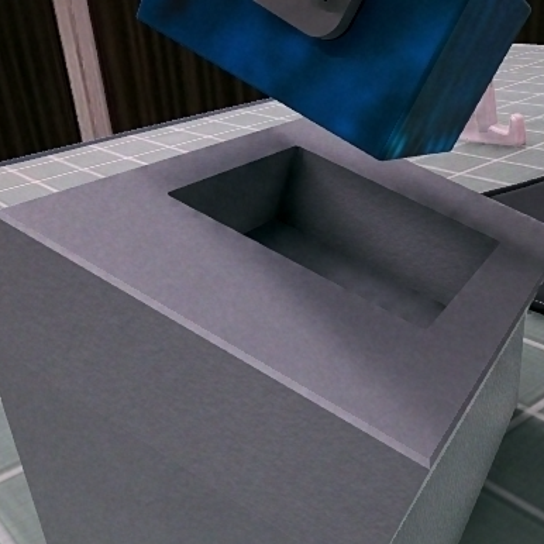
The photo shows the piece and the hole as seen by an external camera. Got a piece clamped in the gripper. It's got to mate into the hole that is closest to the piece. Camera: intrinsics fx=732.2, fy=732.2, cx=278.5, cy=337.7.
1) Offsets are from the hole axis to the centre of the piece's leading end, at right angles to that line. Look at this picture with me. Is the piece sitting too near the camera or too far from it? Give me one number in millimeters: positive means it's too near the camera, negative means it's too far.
-12.9 mm

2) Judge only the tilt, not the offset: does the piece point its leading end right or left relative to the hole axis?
left

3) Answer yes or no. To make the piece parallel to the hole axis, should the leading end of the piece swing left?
no

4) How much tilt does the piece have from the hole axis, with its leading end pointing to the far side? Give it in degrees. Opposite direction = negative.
-6

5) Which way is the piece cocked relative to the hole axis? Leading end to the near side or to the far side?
near side

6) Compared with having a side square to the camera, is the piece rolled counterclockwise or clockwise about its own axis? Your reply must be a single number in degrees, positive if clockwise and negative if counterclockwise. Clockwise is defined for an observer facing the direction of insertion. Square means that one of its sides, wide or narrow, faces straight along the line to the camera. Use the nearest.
21

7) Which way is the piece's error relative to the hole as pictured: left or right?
Left

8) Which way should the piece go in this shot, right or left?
It should go right.

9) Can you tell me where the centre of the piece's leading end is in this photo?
(310,92)

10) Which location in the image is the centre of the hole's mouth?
(348,220)

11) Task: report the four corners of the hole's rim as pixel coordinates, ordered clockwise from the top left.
(164,193), (297,145), (501,242), (425,331)

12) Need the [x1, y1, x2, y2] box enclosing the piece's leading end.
[132, 16, 451, 162]

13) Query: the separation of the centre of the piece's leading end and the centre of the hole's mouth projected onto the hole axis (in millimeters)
22.4 mm

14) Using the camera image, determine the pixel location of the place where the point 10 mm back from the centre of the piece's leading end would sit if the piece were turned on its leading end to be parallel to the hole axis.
(323,50)

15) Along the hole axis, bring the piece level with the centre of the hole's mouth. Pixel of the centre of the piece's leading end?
(284,177)
